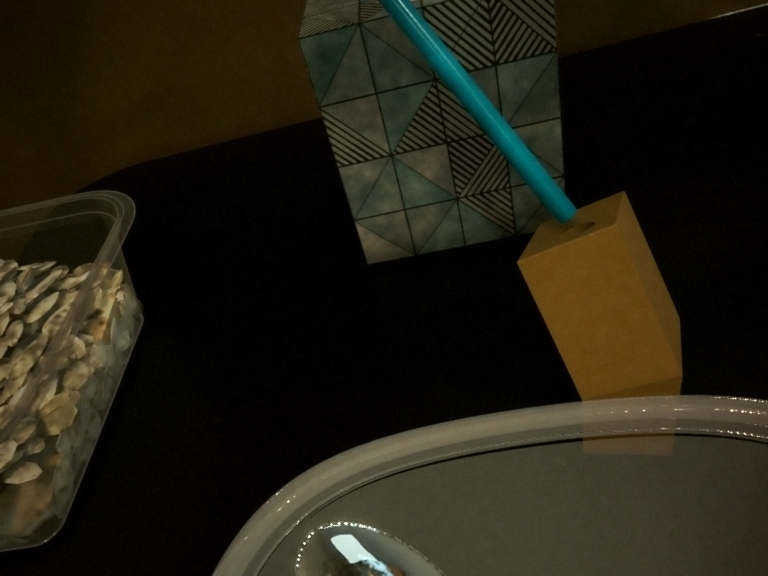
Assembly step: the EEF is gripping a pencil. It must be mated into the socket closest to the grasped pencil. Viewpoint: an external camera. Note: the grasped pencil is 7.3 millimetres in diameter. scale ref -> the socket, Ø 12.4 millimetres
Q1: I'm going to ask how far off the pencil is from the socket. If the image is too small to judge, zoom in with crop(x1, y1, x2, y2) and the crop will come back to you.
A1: crop(500, 150, 630, 280)
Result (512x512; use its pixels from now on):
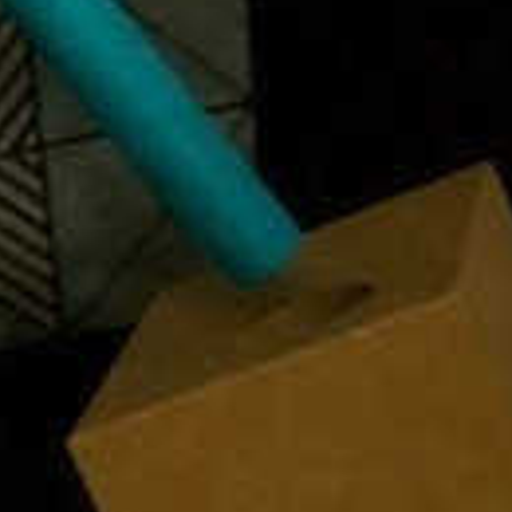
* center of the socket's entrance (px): (302, 316)
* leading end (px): (272, 267)
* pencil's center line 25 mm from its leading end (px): (89, 42)
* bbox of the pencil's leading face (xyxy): [235, 238, 308, 296]
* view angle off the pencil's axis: 73°
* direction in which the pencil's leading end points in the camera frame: [0.66, 0.72, 0.19]
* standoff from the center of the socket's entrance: 4.2 mm
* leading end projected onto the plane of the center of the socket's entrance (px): (292, 311)
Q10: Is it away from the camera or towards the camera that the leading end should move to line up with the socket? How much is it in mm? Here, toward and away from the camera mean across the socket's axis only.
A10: towards, 3.4 mm
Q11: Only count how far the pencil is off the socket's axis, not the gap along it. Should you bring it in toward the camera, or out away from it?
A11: In toward the camera
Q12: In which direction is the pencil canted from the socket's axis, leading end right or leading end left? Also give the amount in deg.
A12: right, 13°
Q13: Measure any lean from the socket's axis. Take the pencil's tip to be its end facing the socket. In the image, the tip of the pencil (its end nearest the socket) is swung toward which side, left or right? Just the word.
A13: right
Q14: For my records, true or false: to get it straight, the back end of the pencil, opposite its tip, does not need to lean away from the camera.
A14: False
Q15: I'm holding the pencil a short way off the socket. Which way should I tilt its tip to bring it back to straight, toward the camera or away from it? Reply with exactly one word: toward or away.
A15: toward
